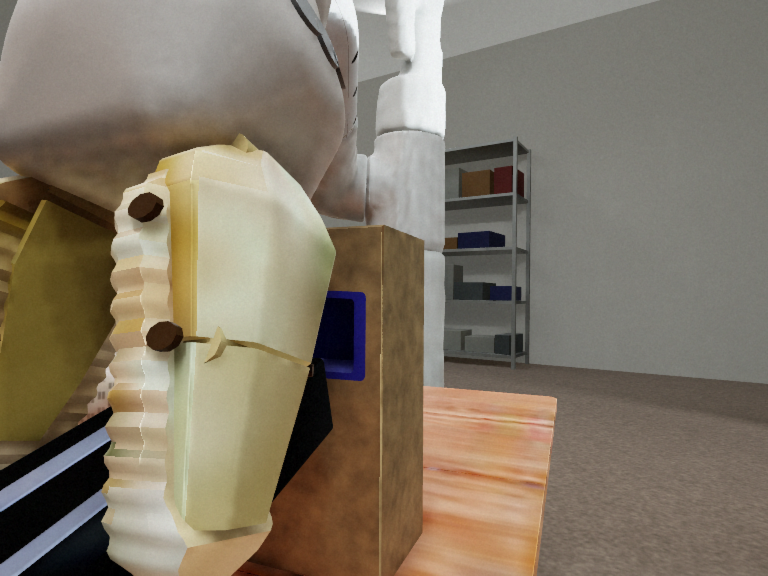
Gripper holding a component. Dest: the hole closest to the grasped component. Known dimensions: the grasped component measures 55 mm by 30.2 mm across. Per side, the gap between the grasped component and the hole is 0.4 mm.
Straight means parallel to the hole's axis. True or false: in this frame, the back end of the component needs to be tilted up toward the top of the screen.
True
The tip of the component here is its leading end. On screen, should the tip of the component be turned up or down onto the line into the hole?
down
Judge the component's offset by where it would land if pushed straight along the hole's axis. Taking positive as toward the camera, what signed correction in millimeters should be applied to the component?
+5 mm
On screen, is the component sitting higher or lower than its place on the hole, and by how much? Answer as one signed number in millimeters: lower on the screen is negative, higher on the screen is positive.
-20 mm
